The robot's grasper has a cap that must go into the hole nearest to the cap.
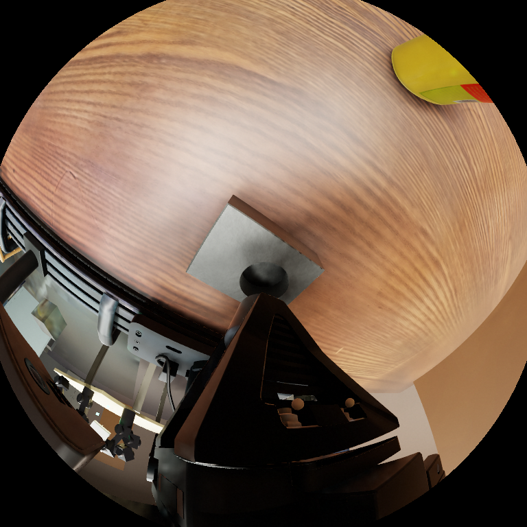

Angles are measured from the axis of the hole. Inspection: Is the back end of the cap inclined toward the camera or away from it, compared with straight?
The back end is inclined 8° toward the camera.
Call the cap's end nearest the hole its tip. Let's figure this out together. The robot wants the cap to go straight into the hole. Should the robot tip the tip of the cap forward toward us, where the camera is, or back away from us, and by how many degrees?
Forward toward us, 8 degrees.
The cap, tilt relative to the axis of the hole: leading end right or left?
right
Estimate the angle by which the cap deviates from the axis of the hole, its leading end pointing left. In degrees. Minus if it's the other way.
-12
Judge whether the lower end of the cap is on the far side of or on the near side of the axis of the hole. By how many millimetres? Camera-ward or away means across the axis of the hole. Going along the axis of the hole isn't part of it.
far side, 6.8 mm
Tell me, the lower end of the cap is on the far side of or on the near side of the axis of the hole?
far side
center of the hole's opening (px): (264, 283)
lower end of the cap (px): (264, 316)
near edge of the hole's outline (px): (263, 262)
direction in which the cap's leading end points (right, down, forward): [0.20, -0.41, 0.89]
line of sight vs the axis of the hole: 38°
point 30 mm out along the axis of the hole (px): (265, 317)
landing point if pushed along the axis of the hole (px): (263, 291)
